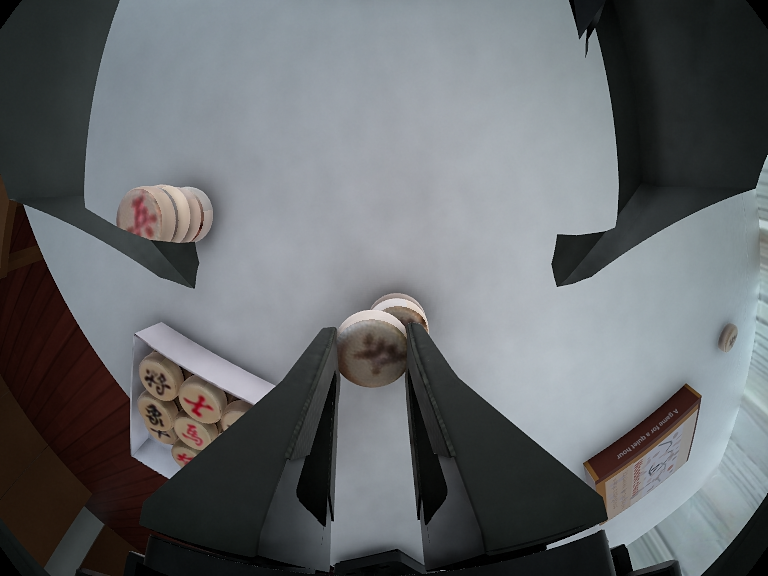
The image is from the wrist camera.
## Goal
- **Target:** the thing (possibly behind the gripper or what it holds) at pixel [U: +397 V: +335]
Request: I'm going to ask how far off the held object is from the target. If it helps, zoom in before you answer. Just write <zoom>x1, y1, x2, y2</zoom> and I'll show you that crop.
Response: <zoom>250, 250, 430, 430</zoom>
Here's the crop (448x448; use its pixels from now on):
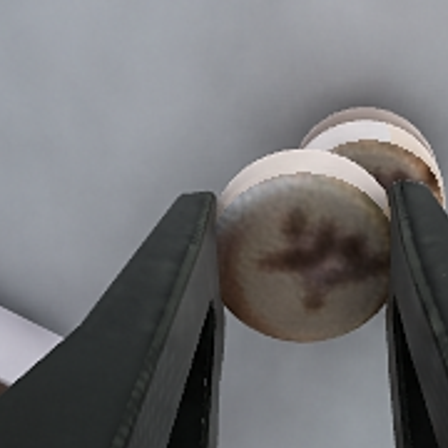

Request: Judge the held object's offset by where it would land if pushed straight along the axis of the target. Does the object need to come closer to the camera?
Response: No.

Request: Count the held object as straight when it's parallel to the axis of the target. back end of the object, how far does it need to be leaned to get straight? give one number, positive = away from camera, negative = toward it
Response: +3°
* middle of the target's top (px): (367, 213)
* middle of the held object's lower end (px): (304, 232)
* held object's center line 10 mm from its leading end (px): (303, 264)
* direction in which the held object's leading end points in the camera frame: [-0.03, -0.25, 0.97]
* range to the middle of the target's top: 13.0 cm
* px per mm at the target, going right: 6.1
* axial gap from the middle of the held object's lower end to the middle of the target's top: 15.8 mm
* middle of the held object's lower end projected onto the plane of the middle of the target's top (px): (304, 187)
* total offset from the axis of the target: 11.2 mm
